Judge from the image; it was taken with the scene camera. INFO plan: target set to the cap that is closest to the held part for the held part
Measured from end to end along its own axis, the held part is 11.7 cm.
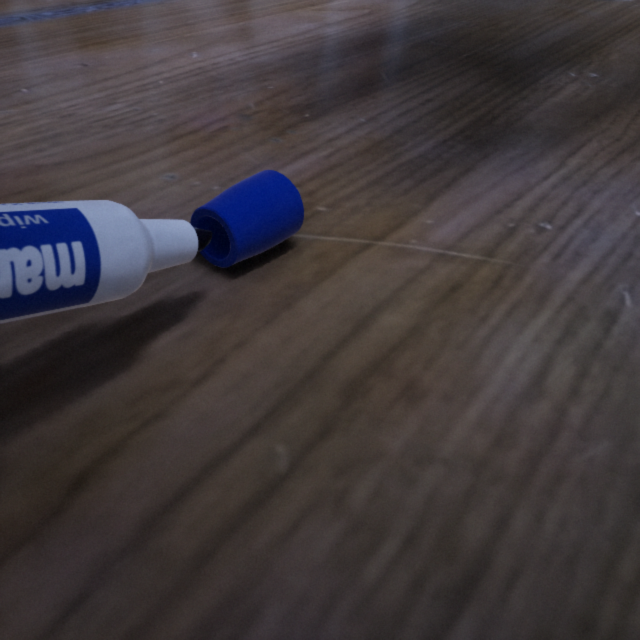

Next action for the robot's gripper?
Tilt the held part's rear end 14° down in the image and 11° farther from the camera, pivoting on its leading end. Shift the held part 8.3 mm farther from the camera. Then guide it straight in.
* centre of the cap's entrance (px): (212, 238)
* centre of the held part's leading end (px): (210, 240)
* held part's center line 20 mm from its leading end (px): (138, 249)
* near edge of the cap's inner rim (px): (225, 231)
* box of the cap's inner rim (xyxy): [196, 216, 229, 259]
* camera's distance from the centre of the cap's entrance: 15.1 cm
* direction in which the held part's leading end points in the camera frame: [0.55, -0.19, 0.81]
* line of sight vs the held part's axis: 43°
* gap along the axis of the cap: 7.0 mm
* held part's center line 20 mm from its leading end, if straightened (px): (138, 278)
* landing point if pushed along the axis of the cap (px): (232, 228)
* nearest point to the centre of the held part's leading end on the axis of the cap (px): (190, 250)
